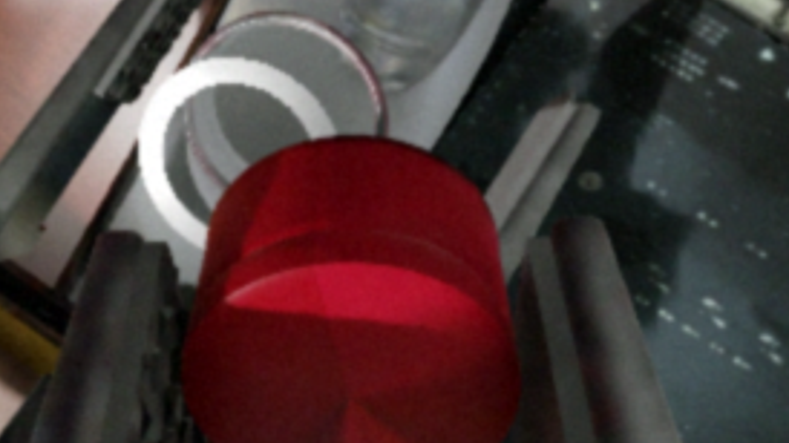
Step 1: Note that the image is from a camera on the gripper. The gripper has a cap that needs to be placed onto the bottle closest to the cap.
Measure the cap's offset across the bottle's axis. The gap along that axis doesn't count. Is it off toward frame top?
No
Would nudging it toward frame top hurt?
No
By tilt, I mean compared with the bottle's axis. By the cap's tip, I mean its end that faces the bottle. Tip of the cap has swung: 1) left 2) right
1
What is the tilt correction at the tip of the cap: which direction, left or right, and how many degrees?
Right, 12°
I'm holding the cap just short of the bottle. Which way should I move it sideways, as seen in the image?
Left.
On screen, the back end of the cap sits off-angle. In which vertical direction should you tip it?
Up
